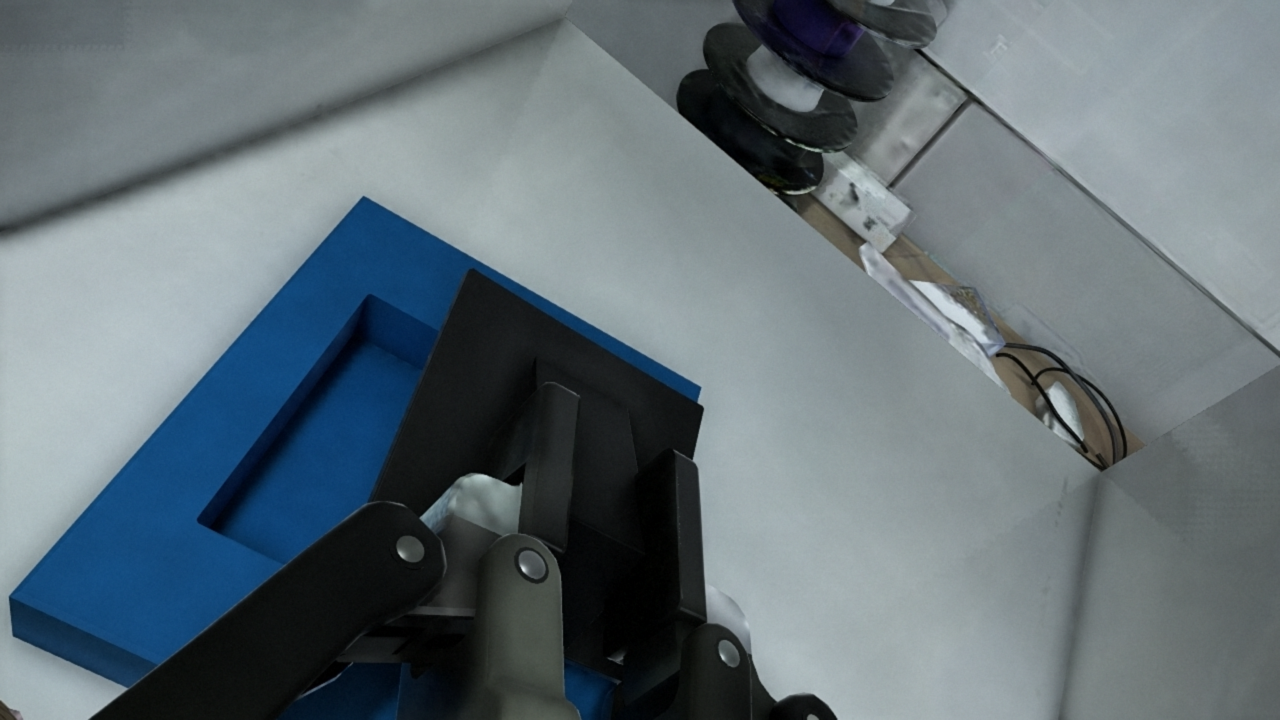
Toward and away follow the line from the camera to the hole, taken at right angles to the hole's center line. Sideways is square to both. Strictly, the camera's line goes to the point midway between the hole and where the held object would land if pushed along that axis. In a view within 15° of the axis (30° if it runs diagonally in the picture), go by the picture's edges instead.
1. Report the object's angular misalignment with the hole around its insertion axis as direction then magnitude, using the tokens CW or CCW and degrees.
CCW 9
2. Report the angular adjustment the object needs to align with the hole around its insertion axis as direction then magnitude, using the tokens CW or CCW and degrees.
CW 9
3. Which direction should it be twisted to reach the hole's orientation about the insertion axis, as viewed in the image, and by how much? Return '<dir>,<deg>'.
clockwise,9
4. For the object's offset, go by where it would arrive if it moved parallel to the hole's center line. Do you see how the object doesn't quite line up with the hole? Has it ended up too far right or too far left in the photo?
It's ended up too far right.
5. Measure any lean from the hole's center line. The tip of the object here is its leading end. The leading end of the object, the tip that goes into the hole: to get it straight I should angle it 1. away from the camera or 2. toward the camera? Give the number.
2
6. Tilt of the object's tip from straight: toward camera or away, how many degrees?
Away, 8°
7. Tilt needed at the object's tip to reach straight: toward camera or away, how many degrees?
Toward, 8°
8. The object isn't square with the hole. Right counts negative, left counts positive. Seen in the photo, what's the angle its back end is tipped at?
-14°
